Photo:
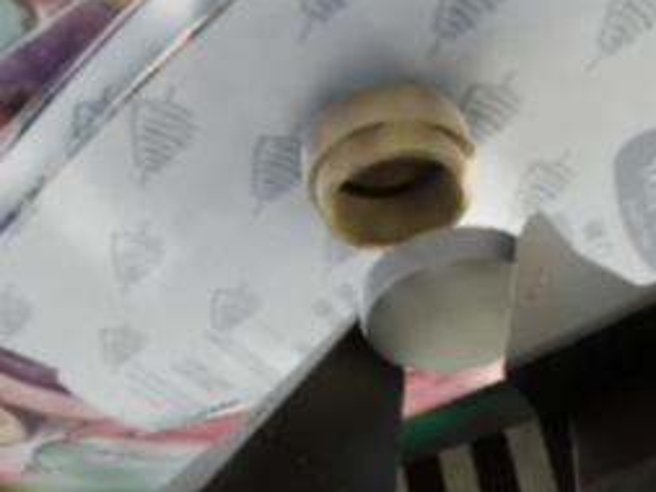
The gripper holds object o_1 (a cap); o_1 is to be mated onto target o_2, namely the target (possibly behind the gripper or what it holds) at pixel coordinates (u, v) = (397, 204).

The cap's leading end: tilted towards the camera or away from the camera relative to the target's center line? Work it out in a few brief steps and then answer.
Leading end at [453, 289]
10 mm back along its center line: [461, 327]
If it were straight, that would be at [463, 330]
The difference has a component of 2.4 px towards the camera
At about 2.42 px/mm, that's 2.4 / 2.42 = 1.0 mm
Its rear end leans asin(1.0 / 10) = 6° that way, so its leading end points away from the camera
Answer: away
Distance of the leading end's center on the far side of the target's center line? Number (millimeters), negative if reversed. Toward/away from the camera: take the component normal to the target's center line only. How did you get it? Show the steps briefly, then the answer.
Leading end at [453, 289], target at [397, 204]
Gap along the axis ≈ 20.6 mm
Pushed straight on, it lands at [434, 213]
Its miss has a component of 17.5 px away from the camera
Scale that way ≈ 2.82 px/mm
Offset = 17.5 / 2.82 = 6.2 mm
Answer: 6.2
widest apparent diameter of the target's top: 155 px
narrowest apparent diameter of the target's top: 98 px
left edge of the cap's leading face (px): [361, 307]
